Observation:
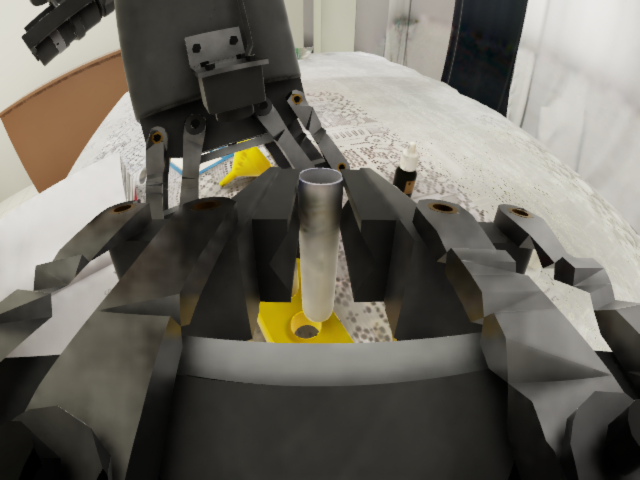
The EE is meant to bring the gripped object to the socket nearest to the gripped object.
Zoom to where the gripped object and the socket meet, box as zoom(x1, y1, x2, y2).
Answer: zoom(220, 190, 400, 370)
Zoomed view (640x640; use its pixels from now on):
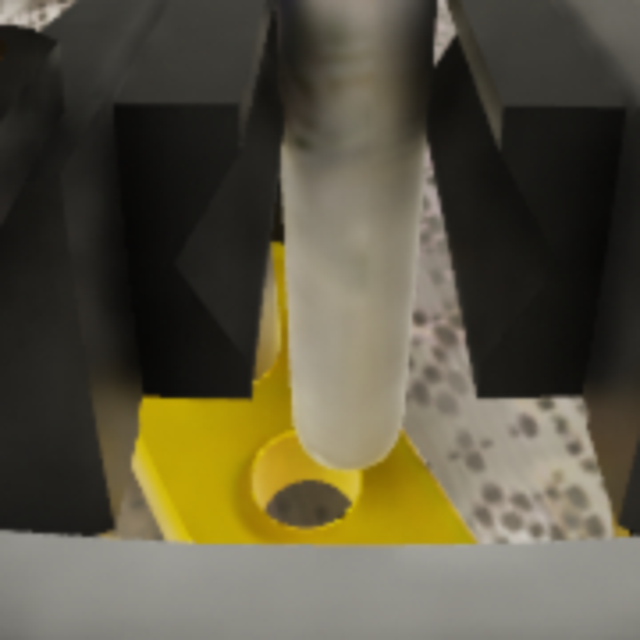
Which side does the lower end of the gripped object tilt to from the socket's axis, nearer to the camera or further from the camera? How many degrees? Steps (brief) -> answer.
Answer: If it were straight, the gripped object would be seen about 27° from end-on
It's seen about 40° from end-on
Its upper end leans 40 - 27 = 13° further from the camera, so its lower end points nearer to the camera
Answer: 13° nearer
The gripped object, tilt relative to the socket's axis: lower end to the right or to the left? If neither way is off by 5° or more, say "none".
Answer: none
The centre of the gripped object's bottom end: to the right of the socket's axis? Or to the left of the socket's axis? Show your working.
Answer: Lower end at (347,442), socket at (306,478)
Gap along the axis ≈ 4.9 mm
Pushed straight in, it lands at (347,456)
Its miss has a component of 42.0 px to the right
Scale that way ≈ 6.65 px/mm
Offset = 42.0 / 6.65 = 6.3 mm
Answer: Right
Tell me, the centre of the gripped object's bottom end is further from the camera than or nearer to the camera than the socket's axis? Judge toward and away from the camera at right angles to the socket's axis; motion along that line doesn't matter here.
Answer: Further
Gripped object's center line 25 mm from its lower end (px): (350,319)
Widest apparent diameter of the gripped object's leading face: 90 px
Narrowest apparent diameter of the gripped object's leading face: 68 px
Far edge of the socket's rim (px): (304,431)
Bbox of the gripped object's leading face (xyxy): [302, 408, 392, 477]
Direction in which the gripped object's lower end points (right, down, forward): [-0.02, 0.82, 0.58]
